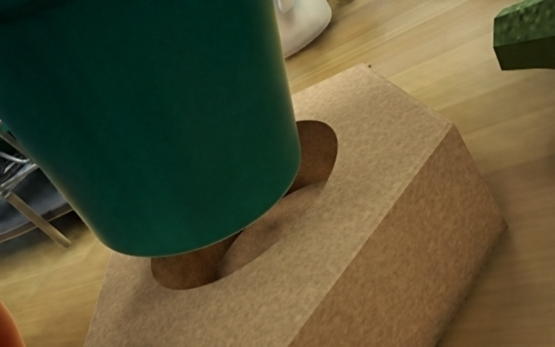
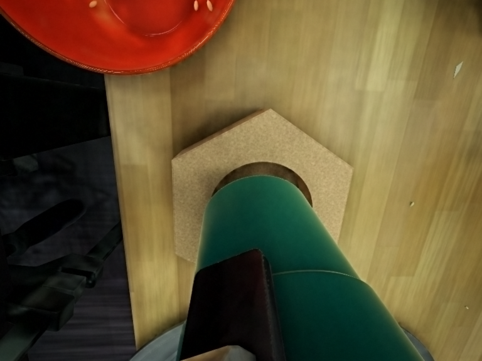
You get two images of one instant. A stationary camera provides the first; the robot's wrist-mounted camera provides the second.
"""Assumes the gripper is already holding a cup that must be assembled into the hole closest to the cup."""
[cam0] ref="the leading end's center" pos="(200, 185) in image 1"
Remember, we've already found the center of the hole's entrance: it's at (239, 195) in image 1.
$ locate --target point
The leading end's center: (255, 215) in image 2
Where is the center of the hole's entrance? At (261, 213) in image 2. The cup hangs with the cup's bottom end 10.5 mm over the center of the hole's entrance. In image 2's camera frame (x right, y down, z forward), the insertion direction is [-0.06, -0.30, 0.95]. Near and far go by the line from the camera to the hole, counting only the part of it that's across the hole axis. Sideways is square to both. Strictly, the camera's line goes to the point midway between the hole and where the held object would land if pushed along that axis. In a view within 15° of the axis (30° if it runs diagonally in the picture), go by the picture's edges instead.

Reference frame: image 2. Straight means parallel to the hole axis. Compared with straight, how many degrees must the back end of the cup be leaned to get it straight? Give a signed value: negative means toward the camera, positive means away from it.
-19°
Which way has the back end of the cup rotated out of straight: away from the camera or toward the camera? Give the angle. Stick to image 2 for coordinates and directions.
Away from the camera, 19°
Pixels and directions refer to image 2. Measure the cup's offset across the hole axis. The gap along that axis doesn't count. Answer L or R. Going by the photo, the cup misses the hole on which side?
L
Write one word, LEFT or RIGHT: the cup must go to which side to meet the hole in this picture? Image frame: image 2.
RIGHT
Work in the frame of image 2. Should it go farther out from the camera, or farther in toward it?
Farther out from the camera, 5.2 mm.
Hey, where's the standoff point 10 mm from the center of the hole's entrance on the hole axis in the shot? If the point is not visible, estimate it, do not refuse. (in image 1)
(217, 170)
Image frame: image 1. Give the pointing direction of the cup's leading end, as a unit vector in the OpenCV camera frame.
[0.27, 0.80, 0.53]
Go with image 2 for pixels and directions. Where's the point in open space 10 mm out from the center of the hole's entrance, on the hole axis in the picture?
(263, 220)
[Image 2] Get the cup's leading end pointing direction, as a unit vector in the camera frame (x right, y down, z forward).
[-0.11, -0.58, 0.81]
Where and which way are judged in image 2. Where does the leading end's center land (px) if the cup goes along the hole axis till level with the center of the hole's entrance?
(253, 207)
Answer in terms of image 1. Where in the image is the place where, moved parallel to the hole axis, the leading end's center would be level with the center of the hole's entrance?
(223, 211)
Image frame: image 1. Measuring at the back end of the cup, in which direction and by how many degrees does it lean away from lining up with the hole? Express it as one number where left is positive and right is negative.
-16°
